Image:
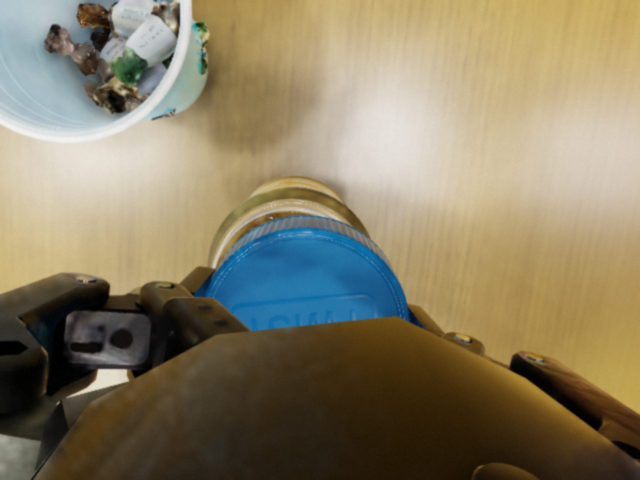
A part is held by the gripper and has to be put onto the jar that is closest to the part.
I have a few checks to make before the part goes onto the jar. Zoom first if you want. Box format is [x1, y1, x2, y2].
[90, 100, 470, 480]
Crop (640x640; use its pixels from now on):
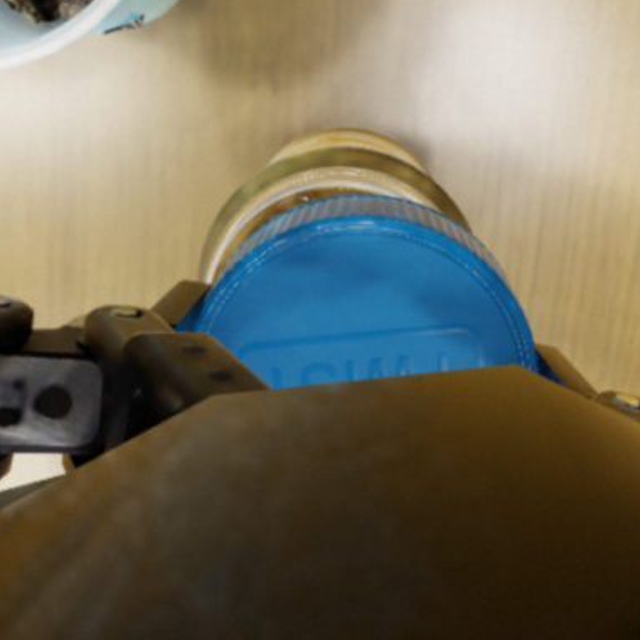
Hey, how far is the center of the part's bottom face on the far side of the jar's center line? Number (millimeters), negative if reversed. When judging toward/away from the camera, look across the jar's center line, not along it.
5.7
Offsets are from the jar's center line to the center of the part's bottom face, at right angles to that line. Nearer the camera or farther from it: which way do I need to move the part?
Nearer the camera.
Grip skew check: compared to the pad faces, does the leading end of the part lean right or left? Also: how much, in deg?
Right, 1 degree
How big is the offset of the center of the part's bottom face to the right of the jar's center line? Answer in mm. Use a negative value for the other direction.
5.5
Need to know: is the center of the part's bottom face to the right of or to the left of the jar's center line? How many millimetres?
Right, 5.5 mm
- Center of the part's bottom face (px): (362, 352)
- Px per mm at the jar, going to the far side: 4.1
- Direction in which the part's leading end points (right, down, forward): [-0.02, -0.24, 0.97]
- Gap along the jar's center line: 9.7 mm
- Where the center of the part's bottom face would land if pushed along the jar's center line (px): (362, 339)
